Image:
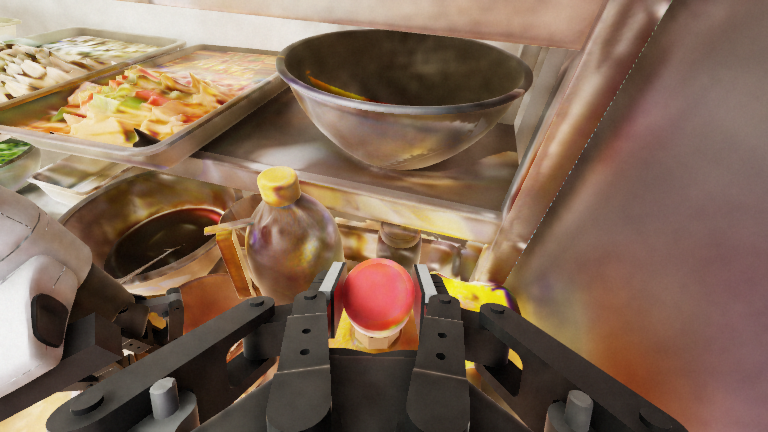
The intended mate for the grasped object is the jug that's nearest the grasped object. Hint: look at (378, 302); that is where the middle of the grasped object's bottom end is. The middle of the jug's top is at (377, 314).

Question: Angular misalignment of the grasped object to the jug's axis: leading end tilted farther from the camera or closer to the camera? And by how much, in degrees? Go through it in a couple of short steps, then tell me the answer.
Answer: Leading end at (378, 302)
20 mm back along its center line: (379, 292)
If it were straight, that would be at (379, 282)
The difference has a component of 9.2 px closer to the camera
At about 1.79 px/mm, that's 9.2 / 1.79 = 5.1 mm
Its rear end leans asin(5.1 / 20) = 15° that way, so its leading end points farther from the camera
=> 15 degrees farther

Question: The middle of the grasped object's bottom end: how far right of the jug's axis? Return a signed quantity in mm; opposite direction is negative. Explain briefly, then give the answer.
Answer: Leading end at (378, 302), jug at (377, 314)
Gap along the axis ≈ 24.5 mm
Pushed straight on, it lands at (377, 323)
Its miss has a component of 0.5 px right
Scale that way ≈ 1.64 px/mm
Offset = 0.5 / 1.64 = 0.3 mm
=> 0.3

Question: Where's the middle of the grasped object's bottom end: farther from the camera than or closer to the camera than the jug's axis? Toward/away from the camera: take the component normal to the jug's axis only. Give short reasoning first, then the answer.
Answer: Leading end at (378, 302), jug at (377, 314)
Gap along the axis ≈ 24.5 mm
Pushed straight on, it lands at (377, 323)
Its miss has a component of 8.3 px closer to the camera
Scale that way ≈ 1.57 px/mm
Offset = 8.3 / 1.57 = 5.3 mm
=> Closer
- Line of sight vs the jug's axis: 27 degrees
